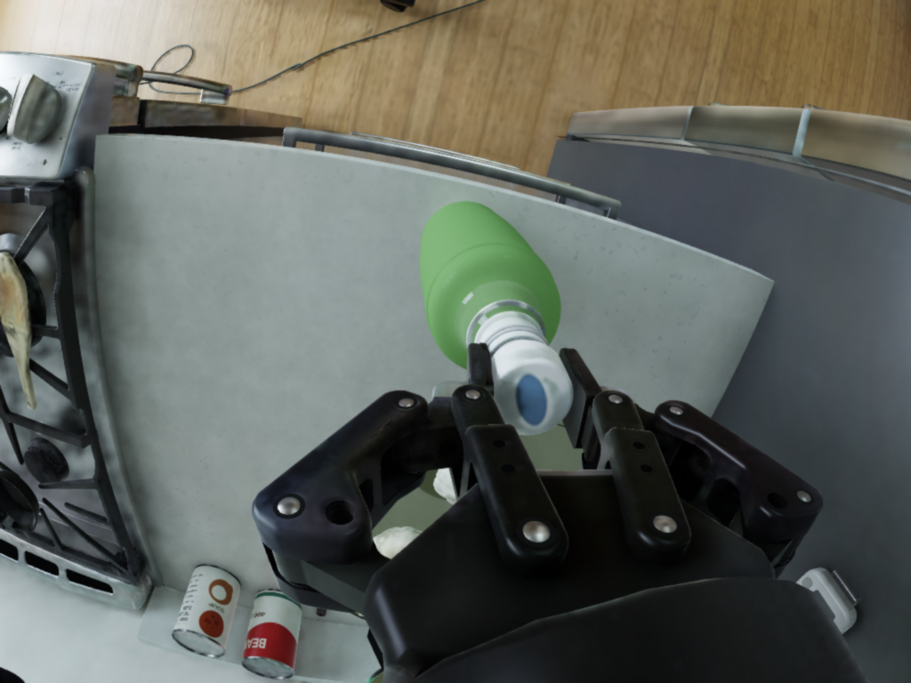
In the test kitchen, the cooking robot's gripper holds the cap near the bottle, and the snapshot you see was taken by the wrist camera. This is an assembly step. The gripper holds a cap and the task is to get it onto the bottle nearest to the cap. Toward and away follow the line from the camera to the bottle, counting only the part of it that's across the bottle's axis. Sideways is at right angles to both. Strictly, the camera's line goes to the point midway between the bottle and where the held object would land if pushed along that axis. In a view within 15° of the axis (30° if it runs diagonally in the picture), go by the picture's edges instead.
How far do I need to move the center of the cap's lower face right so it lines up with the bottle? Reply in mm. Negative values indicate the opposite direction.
-0.2
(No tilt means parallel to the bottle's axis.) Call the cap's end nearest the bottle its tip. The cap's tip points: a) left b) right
b
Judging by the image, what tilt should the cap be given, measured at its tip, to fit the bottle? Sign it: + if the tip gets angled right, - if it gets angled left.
-3°
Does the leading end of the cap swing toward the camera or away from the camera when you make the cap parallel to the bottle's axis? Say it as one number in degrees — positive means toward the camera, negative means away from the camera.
5
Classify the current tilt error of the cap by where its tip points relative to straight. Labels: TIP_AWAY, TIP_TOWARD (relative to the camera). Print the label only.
TIP_AWAY
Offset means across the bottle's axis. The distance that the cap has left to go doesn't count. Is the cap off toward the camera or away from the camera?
away from the camera
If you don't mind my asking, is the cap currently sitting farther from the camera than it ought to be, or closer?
farther
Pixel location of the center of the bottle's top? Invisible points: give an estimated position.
[519, 366]
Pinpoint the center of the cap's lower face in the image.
[524, 377]
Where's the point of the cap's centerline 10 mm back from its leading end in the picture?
[528, 390]
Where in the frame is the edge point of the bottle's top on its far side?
[530, 392]
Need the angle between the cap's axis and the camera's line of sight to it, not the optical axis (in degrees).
29
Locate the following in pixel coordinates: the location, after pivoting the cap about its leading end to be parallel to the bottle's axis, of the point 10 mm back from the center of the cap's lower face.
[530, 391]
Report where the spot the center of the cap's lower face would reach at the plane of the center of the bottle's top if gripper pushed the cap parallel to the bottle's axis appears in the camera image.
[522, 372]
